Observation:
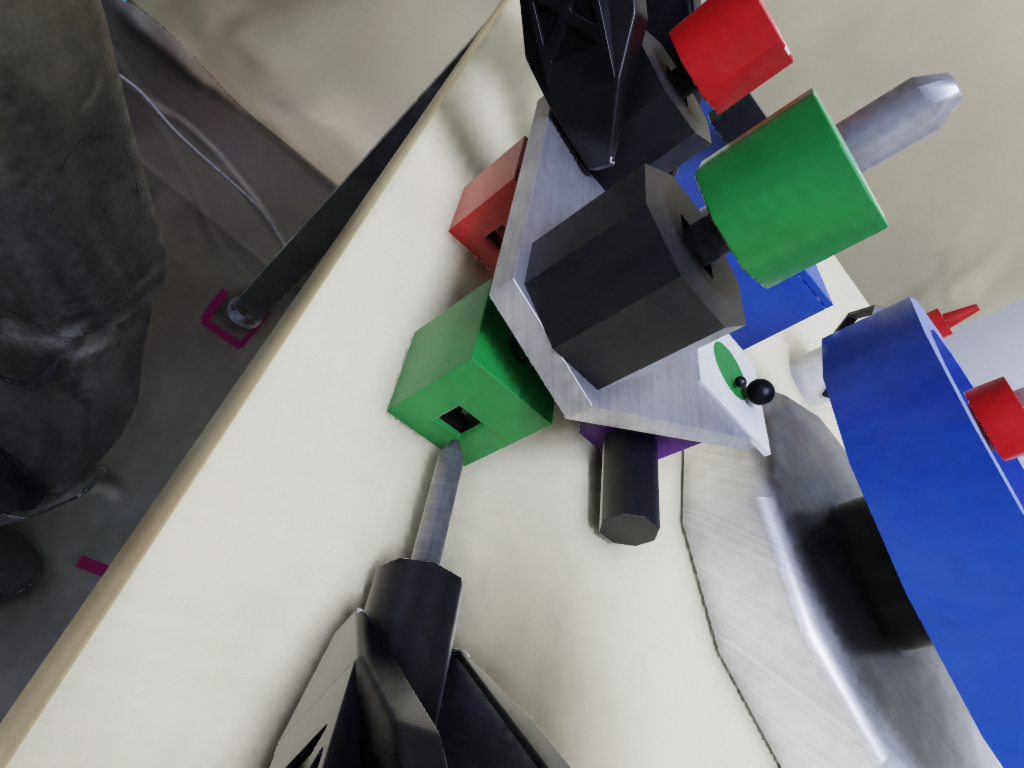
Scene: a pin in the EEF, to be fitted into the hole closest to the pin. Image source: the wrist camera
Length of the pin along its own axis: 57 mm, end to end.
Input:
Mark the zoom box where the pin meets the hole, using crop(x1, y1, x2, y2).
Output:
crop(350, 330, 600, 580)
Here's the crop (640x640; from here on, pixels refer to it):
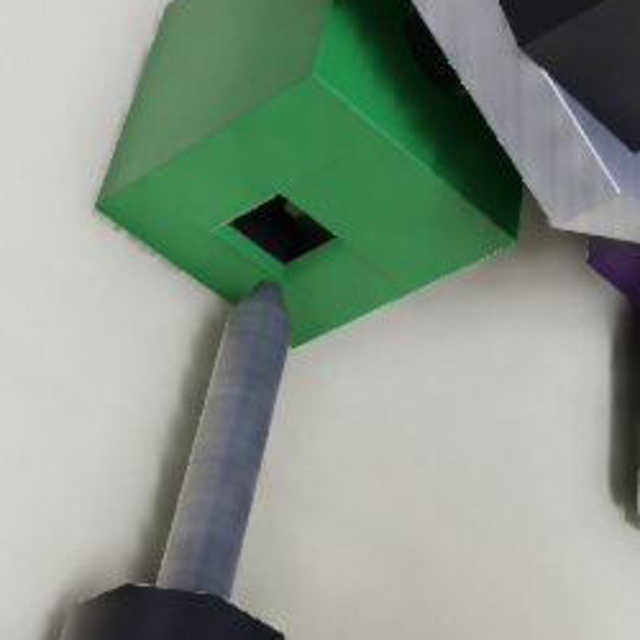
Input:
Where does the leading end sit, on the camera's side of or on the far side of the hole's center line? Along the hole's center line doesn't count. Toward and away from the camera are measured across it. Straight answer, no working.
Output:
Far side
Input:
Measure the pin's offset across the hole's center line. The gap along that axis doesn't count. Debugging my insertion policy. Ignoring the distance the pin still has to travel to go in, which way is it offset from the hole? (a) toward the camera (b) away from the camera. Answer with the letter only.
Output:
b
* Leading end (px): (269, 285)
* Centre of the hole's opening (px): (280, 235)
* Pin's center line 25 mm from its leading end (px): (197, 577)
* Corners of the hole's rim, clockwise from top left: (224, 229), (278, 197), (336, 241), (282, 271)
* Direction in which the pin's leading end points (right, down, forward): [0.13, -0.72, 0.68]
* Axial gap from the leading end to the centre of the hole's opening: 2.7 mm
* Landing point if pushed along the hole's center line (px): (276, 259)
